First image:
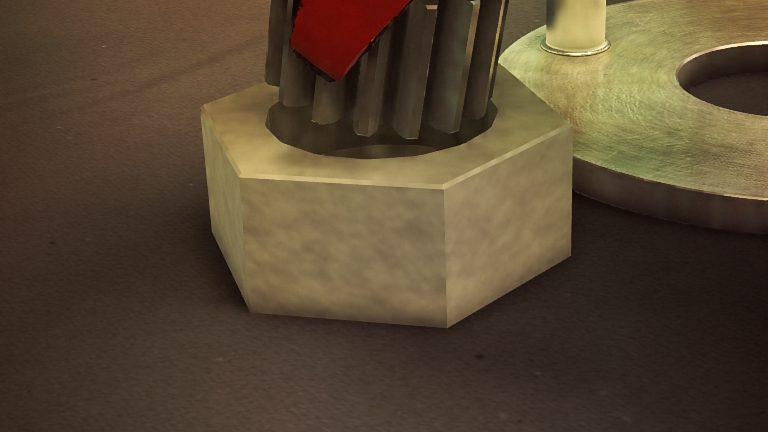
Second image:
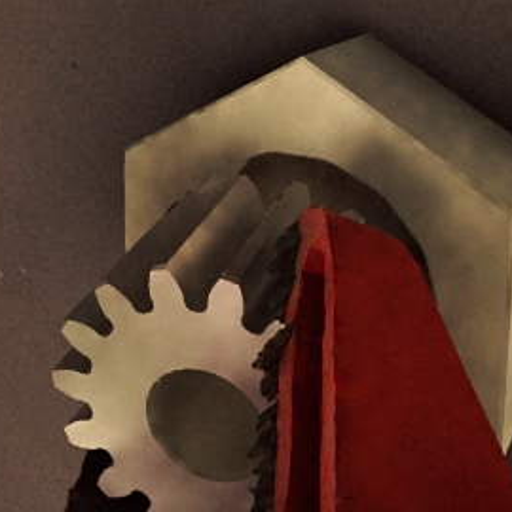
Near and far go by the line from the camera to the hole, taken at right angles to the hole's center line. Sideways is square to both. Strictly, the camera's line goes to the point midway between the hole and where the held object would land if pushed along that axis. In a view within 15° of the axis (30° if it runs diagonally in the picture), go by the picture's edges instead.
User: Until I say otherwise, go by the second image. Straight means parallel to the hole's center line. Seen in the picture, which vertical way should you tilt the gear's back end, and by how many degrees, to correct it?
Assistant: Up, 10.9°

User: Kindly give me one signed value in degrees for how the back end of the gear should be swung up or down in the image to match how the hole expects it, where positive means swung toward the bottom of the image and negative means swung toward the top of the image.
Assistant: -10.9°

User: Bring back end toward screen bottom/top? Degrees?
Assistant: Toward screen top, 10.9°
